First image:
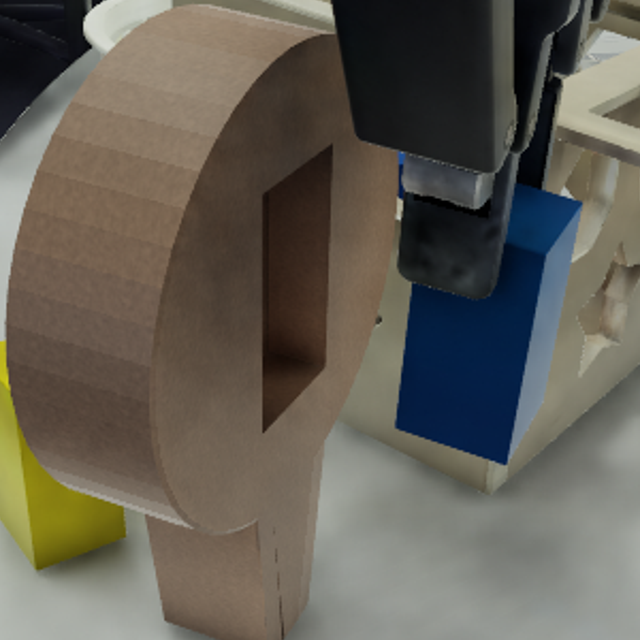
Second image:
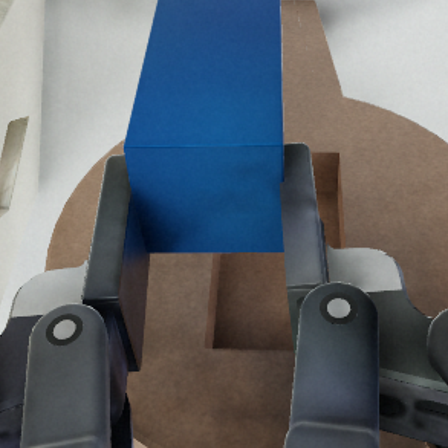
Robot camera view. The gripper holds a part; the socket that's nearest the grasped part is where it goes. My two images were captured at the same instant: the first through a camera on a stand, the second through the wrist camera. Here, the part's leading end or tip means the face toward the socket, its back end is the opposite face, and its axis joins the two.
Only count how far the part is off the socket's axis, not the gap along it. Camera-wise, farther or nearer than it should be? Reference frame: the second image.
Farther
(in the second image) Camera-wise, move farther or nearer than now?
Nearer
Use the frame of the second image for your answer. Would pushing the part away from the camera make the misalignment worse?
Yes
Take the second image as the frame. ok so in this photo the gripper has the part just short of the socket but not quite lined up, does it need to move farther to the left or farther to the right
farther to the right
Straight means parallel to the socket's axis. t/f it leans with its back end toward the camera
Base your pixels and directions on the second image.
false
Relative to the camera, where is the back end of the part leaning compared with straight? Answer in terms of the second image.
Away from the camera
